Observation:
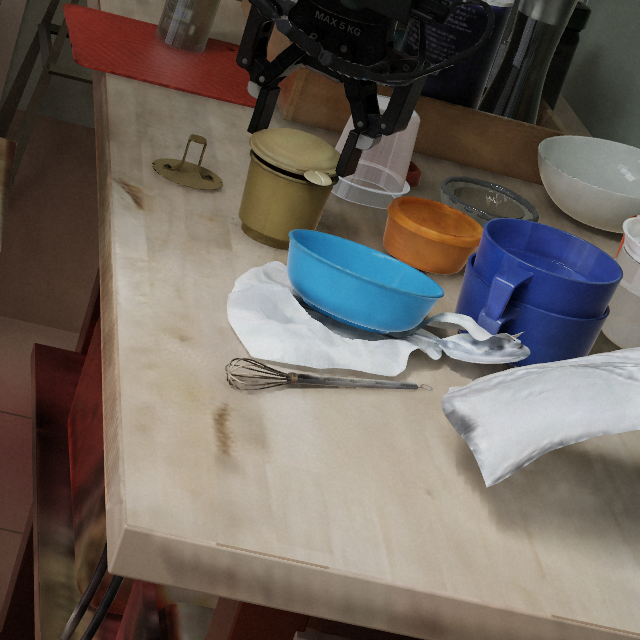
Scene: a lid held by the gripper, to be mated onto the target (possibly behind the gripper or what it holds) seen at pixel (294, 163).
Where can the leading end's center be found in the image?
(297, 154)
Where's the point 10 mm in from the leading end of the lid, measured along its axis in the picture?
(300, 142)
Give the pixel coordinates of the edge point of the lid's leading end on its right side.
(344, 169)
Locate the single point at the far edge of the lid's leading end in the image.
(302, 136)
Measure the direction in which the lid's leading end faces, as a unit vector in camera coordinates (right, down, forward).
[-0.28, 0.86, 0.44]
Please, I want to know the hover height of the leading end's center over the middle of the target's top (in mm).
5.7 mm
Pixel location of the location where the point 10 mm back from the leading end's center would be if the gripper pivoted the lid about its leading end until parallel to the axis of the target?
(301, 142)
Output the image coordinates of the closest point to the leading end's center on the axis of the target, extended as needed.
(296, 156)
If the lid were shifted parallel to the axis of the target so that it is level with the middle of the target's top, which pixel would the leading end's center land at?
(295, 161)
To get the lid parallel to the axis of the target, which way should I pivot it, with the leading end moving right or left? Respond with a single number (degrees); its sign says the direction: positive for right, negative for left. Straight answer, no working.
-0.9
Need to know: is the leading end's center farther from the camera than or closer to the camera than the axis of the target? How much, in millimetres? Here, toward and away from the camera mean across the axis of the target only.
Hard to tell from this view: probably between 2.0 mm closer and 9.0 mm farther. I'd look again from closer, or from another side.
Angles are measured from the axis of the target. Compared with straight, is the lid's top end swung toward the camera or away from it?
The top end is swung toward the camera.
